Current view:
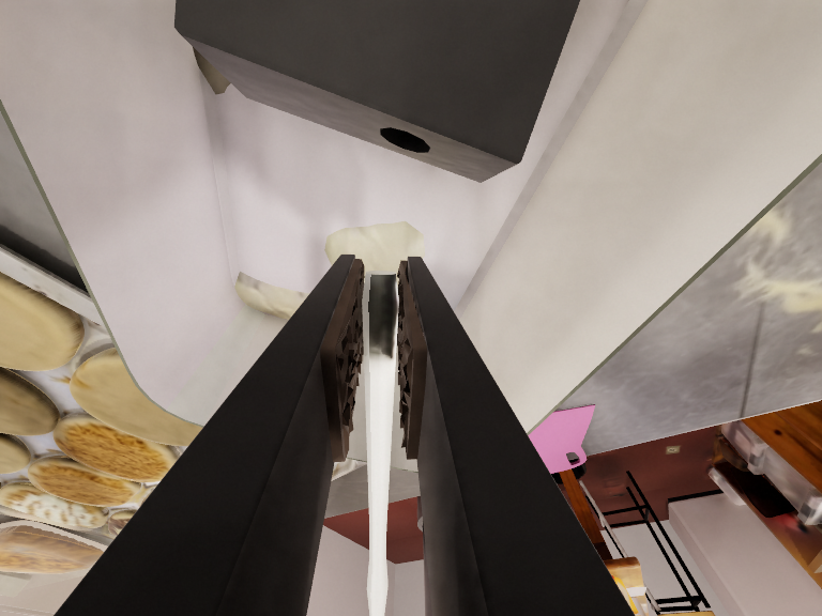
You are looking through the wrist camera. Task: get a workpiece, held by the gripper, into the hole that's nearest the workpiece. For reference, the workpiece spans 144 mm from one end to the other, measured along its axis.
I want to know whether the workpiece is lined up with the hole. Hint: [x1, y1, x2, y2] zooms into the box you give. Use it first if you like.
[250, 110, 620, 480]
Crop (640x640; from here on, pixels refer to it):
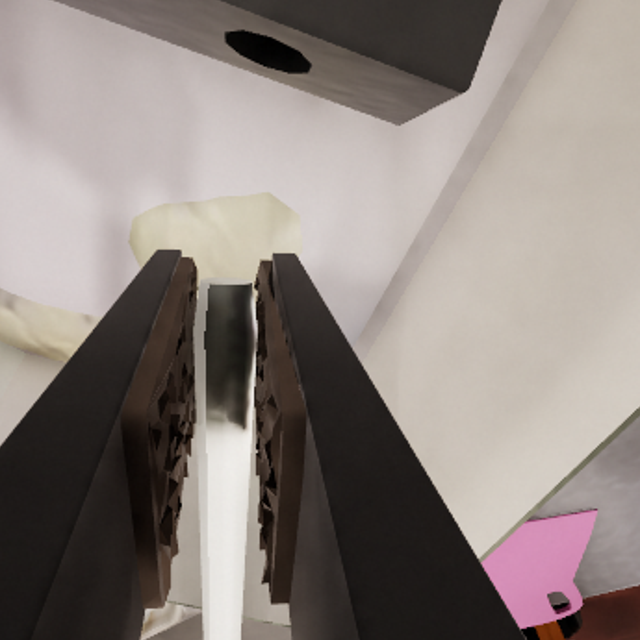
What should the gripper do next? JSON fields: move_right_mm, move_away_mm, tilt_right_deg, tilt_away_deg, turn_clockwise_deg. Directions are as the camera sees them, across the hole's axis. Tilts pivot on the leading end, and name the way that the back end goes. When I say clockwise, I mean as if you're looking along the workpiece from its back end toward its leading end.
{"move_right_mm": -2.5, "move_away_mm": -1.9, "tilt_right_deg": -14, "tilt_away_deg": 1, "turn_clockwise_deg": 0}
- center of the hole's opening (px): (268, 53)
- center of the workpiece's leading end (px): (226, 280)
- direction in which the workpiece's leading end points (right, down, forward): [0.04, -0.96, -0.26]
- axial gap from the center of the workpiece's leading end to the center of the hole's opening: 30.1 mm
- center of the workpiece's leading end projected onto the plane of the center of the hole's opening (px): (285, 64)
